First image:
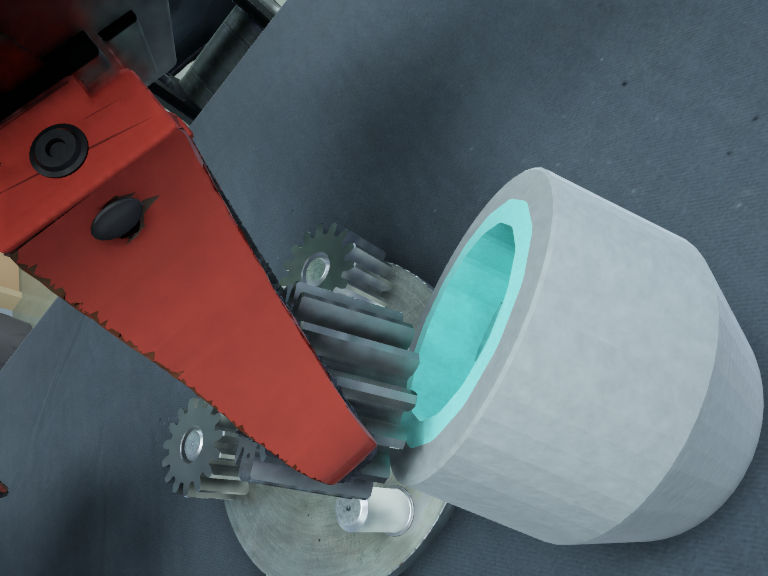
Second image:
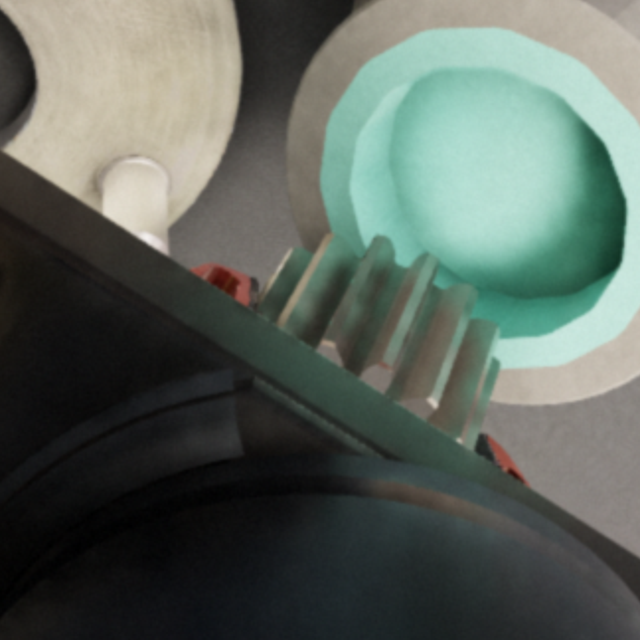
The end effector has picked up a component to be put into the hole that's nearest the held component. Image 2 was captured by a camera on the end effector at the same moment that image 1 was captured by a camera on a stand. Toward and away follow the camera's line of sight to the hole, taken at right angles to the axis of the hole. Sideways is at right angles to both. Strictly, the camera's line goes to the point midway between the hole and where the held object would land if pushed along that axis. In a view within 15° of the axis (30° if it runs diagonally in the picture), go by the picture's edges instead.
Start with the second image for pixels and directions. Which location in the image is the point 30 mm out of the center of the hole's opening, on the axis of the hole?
(401,293)
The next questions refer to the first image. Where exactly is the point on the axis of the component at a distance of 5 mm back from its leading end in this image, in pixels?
(353,397)
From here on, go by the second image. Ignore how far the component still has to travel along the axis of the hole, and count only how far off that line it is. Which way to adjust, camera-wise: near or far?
Near.
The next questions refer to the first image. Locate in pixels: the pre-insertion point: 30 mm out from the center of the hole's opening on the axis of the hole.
(337,264)
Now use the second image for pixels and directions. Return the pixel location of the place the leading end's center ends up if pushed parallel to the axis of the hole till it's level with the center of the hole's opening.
(405,302)
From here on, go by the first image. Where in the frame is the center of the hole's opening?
(457,319)
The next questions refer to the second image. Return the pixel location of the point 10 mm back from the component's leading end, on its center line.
(363,369)
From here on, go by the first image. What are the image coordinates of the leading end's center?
(374,402)
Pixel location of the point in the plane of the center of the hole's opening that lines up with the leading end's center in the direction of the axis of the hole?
(412,418)
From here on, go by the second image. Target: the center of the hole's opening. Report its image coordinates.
(480,210)
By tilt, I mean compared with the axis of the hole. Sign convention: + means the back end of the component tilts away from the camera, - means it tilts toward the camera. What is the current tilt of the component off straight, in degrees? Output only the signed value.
+5
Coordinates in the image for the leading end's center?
(381,328)
